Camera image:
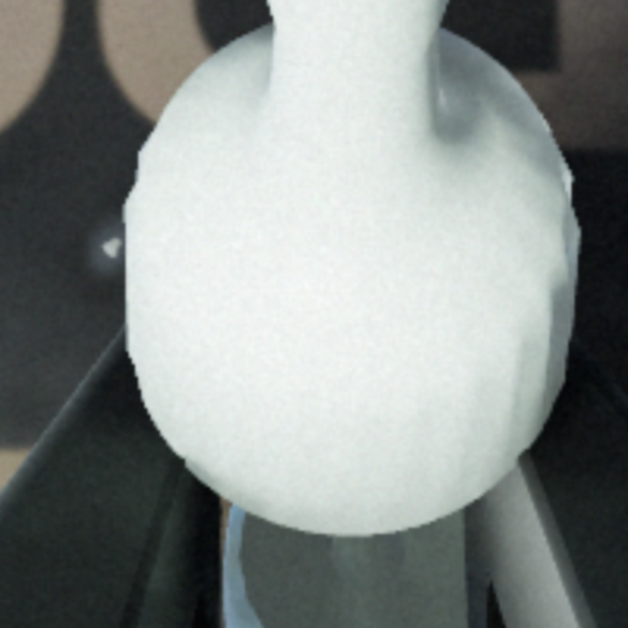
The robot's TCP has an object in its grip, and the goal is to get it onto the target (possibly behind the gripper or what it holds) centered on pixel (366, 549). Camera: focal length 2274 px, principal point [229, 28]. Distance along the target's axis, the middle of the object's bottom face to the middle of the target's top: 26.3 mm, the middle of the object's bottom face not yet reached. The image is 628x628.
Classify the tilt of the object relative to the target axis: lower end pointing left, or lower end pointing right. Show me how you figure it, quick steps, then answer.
Lower end at [347, 328]
20 mm back along its center line: [354, 80]
If it were straight, that would be at [312, 235]
The difference has a component of 43.0 px right
At about 29.9 px/mm, that's 43.0 / 29.9 = 1.4 mm
Its top leans asin(1.4 / 20) = 4° that way, so its lower end points left
=> Left

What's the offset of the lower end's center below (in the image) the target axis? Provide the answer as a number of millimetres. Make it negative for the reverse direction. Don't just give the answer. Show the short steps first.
Lower end at [347, 328], target at [366, 549]
Gap along the axis ≈ 26.3 mm
Pushed straight on, it lands at [376, 404]
Its miss has a component of 144.9 px toward the top of the picture
Scale that way ≈ 19.55 px/mm
Offset = 144.9 / 19.55 = 7.4 mm
=> -7.4

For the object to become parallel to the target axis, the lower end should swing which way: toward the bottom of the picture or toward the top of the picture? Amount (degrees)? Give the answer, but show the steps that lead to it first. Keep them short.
Lower end at [347, 328]
20 mm back along its center line: [354, 80]
If it were straight, that would be at [312, 235]
The difference has a component of 159.0 px toward the top of the picture
At about 29.21 px/mm, that's 159.0 / 29.21 = 5.4 mm
Its top leans asin(5.4 / 20) = 16° that way, so its lower end points toward the bottom of the picture
=> Up, 16°

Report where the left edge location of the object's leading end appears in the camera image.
[128, 325]
